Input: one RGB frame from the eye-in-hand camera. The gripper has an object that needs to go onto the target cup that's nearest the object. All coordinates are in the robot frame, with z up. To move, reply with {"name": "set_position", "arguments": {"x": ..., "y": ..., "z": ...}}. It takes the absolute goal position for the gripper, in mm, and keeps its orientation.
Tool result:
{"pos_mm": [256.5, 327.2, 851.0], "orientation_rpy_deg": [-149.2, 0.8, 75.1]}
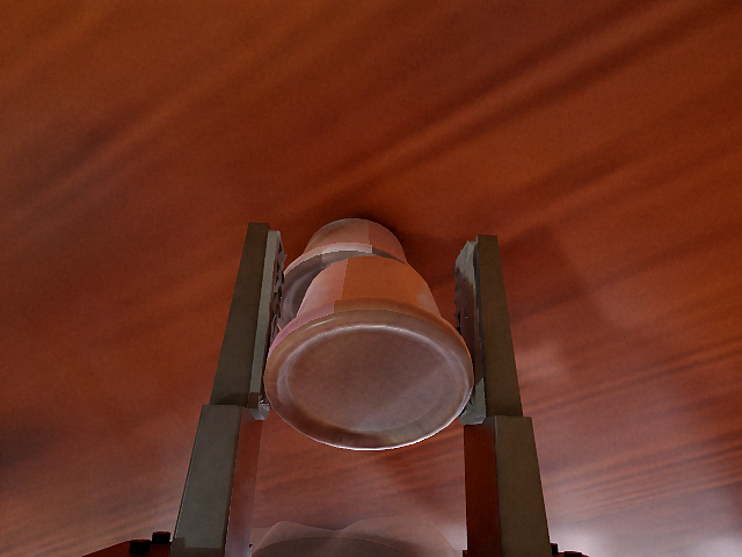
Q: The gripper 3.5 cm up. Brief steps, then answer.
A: Now at [256.5, 327.2, 851.0]
Move by [0.0, 0.0, 35.0]
x: 256.5 + 0.0 = 256.5
y: 327.2 + 0.0 = 327.2
z: 851.0 + 35.0 = 886.0
=> {"name": "set_position", "arguments": {"x": 256.5, "y": 327.2, "z": 886.0}}

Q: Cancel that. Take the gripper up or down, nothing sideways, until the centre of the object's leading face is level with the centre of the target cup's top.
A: {"name": "set_position", "arguments": {"x": 256.5, "y": 327.2, "z": 842.9}}

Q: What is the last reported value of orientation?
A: [-149.2, 0.8, 75.1]
